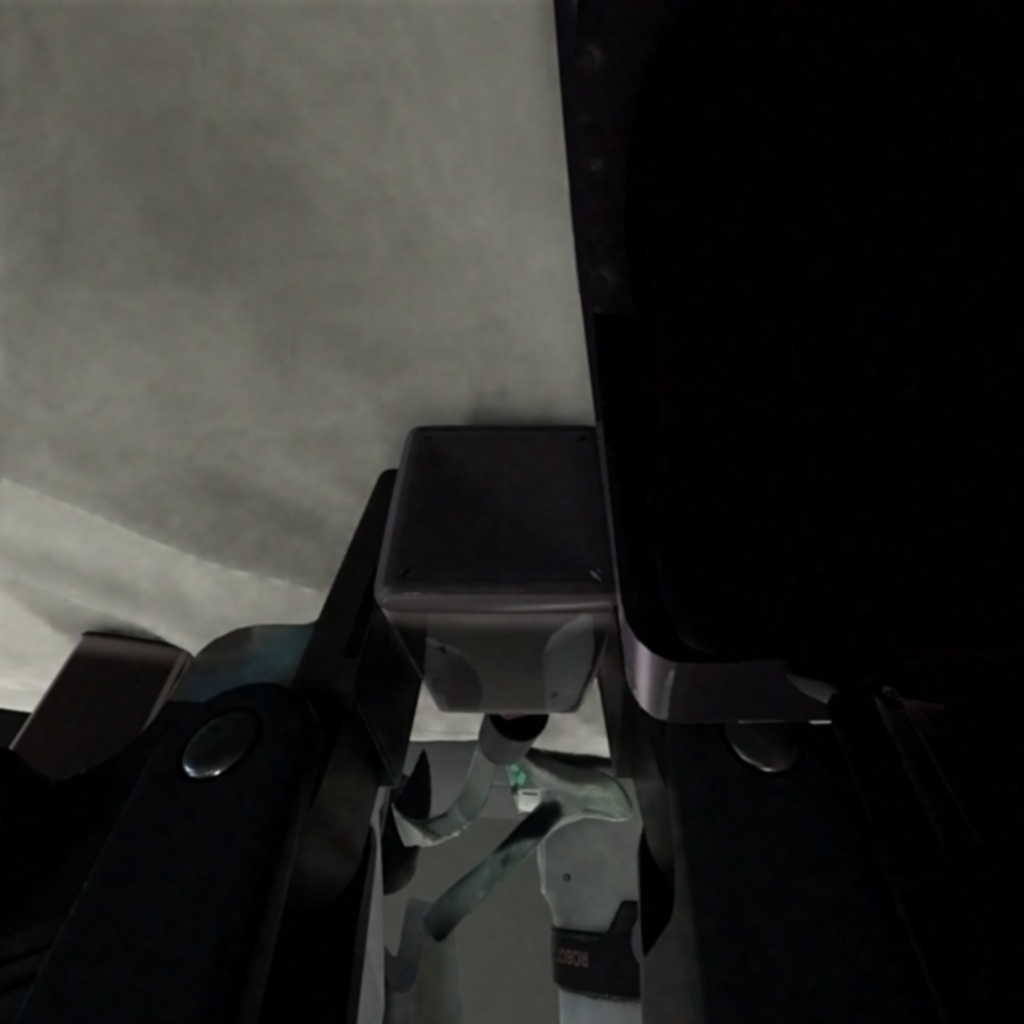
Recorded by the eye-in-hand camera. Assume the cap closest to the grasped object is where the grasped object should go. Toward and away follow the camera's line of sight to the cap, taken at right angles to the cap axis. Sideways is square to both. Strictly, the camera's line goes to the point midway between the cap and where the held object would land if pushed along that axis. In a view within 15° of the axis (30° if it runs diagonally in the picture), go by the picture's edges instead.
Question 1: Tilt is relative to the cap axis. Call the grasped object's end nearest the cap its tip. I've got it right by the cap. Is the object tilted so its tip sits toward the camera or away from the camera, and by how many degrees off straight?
Tip away from the camera, 5°
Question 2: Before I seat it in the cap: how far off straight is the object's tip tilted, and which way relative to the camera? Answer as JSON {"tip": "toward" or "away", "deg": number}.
{"tip": "away", "deg": 5}
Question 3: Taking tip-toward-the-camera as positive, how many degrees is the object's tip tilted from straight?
-5 degrees
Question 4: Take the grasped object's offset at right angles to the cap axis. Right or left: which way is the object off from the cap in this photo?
It's off to the left.
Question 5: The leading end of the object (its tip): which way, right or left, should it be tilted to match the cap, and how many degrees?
Left, 7°
